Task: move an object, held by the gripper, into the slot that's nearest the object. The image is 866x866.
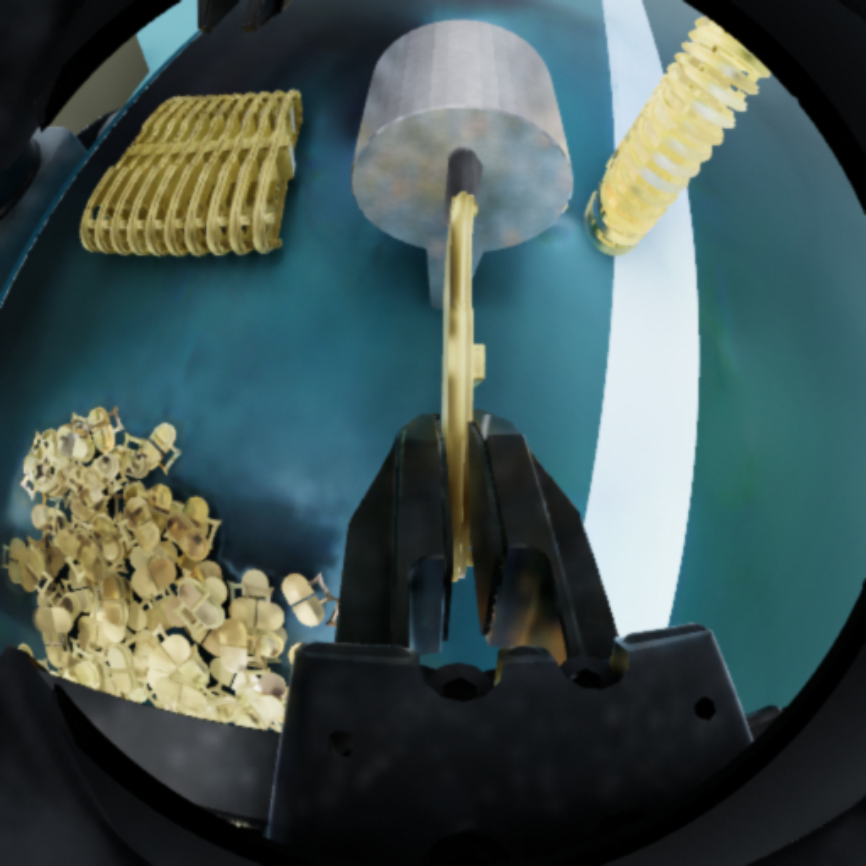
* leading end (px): [461, 202]
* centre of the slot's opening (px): [461, 192]
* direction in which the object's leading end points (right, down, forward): [0.02, -1.00, 0.00]
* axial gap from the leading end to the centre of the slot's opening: 3.9 mm
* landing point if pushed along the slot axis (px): [461, 191]
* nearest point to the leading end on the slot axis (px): [461, 202]
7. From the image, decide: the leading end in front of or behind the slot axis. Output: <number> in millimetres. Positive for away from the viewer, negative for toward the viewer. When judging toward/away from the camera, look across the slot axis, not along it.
-0.2
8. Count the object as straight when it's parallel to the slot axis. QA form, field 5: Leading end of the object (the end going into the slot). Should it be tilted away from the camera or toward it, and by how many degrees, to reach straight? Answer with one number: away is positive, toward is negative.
12°
